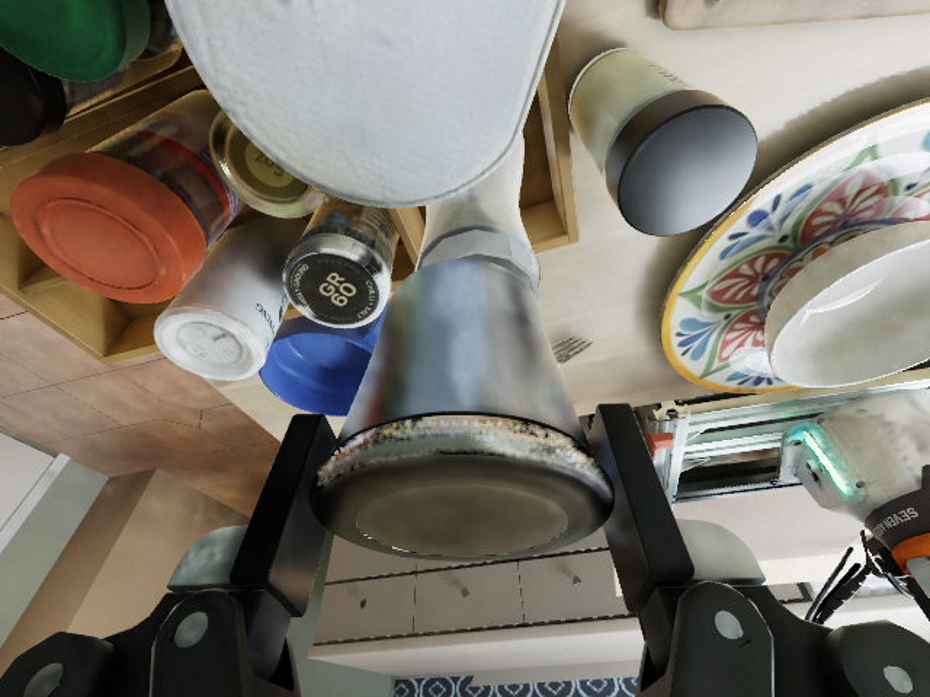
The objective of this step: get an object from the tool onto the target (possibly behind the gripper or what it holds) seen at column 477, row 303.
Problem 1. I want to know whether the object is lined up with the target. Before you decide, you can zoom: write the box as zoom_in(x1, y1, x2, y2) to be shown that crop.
zoom_in(240, 140, 740, 640)
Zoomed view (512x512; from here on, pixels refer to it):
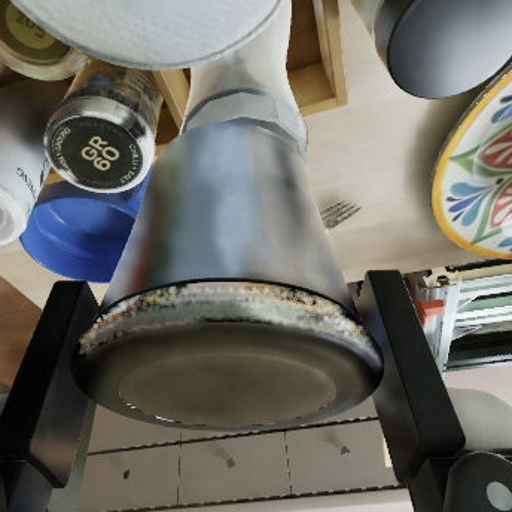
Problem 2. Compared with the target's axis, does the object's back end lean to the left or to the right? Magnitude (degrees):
Left, 1.1 degrees
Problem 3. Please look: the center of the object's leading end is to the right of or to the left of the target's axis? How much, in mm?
Left, 5.1 mm
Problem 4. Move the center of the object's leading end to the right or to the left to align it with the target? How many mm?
Right, 5.1 mm
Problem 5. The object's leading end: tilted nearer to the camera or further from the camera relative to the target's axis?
Nearer
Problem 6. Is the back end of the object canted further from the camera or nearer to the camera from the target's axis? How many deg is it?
Further, 1.6 degrees
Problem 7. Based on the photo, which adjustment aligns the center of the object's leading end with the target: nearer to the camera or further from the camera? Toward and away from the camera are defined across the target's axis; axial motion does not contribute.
Further
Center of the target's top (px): (243, 167)
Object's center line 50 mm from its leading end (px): (228, 336)
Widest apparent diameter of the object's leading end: 155 px
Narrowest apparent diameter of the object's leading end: 112 px
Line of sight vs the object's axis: 44.0 degrees
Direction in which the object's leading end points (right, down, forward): [0.00, -0.74, 0.67]
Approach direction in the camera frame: [-0.02, -0.72, 0.69]
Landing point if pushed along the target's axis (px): (228, 155)
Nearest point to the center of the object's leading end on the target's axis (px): (245, 197)
